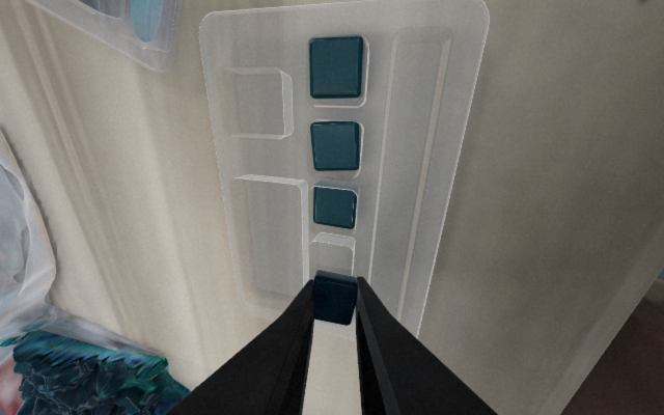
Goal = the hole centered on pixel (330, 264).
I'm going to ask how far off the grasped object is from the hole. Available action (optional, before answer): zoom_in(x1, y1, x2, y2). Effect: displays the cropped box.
zoom_in(280, 240, 410, 370)
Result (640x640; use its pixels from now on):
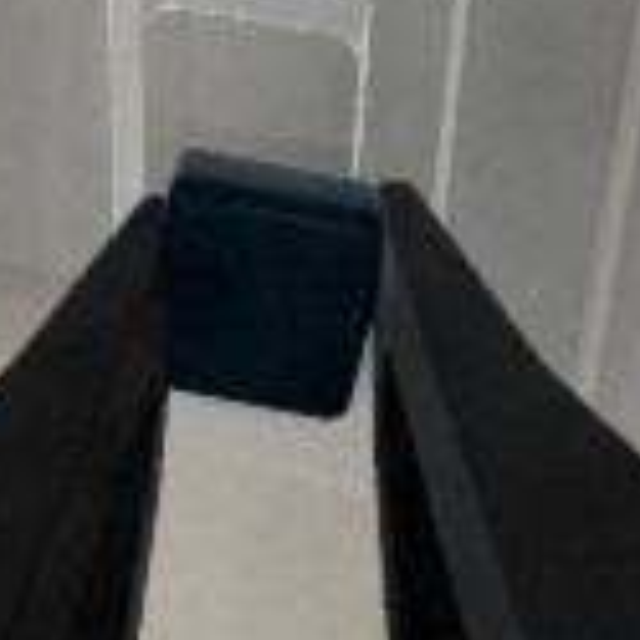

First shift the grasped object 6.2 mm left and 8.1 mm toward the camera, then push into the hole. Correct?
No. Tilt the grasped object's rear end 9° left and 17° away from the camera, pivoting on its leading end. Roll it 8° counterclockwise, as seen from its rear end. Then make that move, and guide it straight in.

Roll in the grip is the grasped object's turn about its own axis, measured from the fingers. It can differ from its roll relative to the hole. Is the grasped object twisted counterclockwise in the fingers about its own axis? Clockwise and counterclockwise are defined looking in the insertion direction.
no

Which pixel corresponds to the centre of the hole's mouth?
[246, 122]

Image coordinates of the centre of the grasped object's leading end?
[260, 254]

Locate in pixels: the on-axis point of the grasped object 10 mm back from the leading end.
[260, 309]

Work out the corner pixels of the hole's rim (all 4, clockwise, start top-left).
[140, 4], [364, 40], [348, 235], [141, 194]

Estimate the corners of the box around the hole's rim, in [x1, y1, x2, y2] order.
[140, 4, 364, 235]

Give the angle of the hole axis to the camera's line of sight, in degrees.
38°

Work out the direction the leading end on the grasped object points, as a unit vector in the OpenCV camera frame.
[0.01, -0.14, 0.99]

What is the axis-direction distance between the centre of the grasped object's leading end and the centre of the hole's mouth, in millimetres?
7.4 mm

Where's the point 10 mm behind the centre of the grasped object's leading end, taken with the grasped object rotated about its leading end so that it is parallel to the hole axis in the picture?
[233, 329]

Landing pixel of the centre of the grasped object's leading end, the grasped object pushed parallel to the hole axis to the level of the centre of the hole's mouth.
[278, 205]
